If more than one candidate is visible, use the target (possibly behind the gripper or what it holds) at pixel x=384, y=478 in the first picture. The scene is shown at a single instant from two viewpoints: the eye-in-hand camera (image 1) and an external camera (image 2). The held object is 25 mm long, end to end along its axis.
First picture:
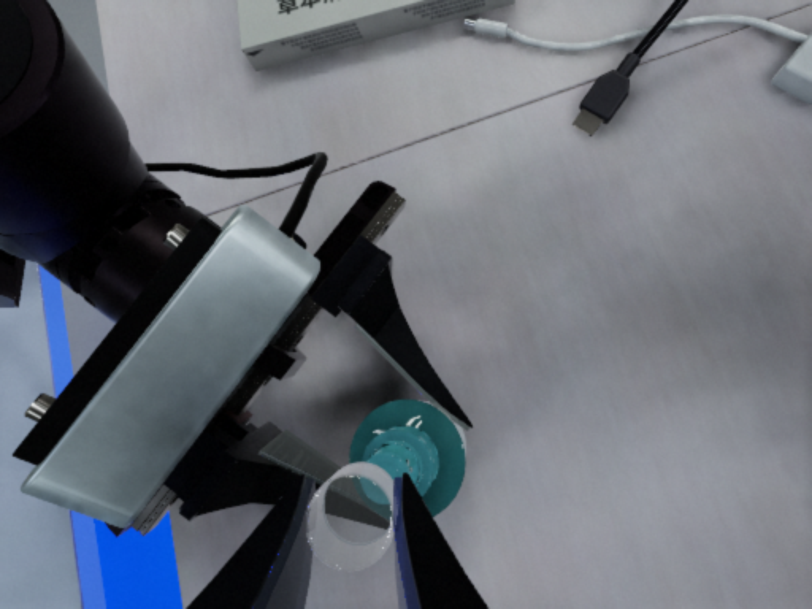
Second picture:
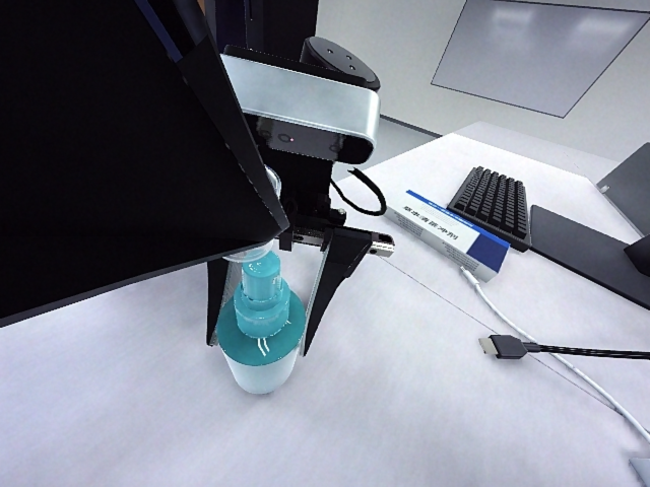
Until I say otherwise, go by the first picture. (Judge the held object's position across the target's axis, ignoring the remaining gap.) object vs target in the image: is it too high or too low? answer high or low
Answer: low
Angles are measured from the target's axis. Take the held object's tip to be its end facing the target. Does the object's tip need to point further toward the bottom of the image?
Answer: No
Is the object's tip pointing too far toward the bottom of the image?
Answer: Yes
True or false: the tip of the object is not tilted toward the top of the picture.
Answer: True
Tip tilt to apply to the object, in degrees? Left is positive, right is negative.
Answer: -9°
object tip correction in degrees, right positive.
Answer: 9
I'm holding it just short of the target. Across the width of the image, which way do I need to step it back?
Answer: To the right.
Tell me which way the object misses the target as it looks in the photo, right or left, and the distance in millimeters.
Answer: Left, 4.4 millimeters
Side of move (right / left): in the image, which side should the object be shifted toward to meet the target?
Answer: Right
